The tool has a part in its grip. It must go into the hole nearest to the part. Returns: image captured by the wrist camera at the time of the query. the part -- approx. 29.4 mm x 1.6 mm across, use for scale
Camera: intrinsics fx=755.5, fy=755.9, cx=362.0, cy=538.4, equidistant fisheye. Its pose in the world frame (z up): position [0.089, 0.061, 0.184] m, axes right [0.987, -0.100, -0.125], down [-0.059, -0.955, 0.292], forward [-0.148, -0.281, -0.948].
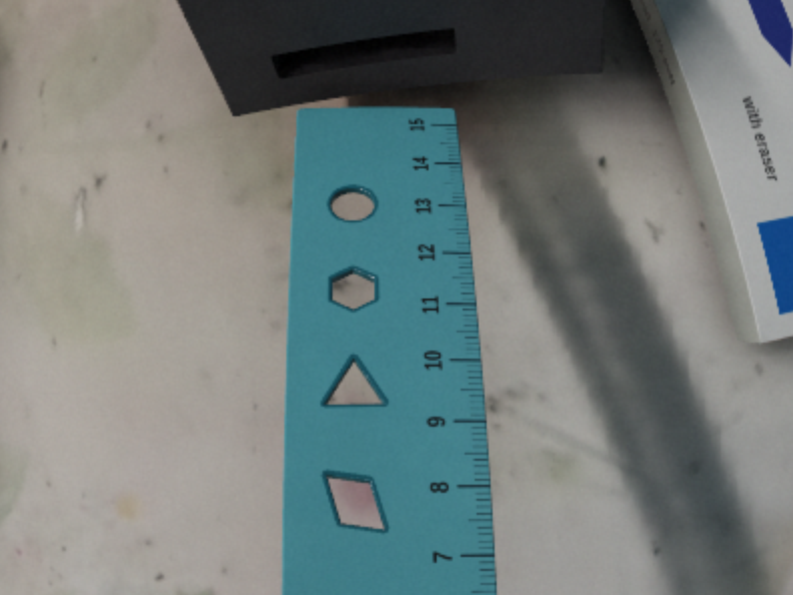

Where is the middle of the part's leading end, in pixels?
x=376, y=109
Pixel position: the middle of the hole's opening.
x=364, y=52
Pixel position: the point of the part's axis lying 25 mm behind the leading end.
x=379, y=208
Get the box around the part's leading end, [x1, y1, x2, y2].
[296, 107, 455, 113]
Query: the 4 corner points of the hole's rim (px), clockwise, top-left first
x=270, y=56, x=454, y=28, x=458, y=53, x=279, y=79
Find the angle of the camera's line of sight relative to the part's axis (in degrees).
43.2
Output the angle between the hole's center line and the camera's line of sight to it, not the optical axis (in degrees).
39.1
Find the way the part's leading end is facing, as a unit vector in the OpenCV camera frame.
[-0.01, -0.97, 0.25]
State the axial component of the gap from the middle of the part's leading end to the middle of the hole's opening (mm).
8
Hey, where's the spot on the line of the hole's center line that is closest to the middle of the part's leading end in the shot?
x=365, y=78
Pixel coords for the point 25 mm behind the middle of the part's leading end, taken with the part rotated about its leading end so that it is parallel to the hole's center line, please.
x=380, y=208
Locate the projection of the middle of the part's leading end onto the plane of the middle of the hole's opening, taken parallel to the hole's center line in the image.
x=374, y=83
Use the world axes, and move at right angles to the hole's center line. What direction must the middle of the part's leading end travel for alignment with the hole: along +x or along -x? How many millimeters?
1 mm -x
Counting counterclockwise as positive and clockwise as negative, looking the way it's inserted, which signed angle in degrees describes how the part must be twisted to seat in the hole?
10.7°
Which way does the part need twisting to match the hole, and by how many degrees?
Counterclockwise, 10.7°
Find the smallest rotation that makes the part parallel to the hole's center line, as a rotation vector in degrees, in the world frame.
[0, 0, 0]
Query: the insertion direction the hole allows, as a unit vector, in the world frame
[0.00, 0.86, -0.51]
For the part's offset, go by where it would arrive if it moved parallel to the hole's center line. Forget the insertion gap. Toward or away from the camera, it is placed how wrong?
Too far away from the camera
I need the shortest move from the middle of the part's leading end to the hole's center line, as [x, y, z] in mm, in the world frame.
[-0.8, 4.2, 7.2]
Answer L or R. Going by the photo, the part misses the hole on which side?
R
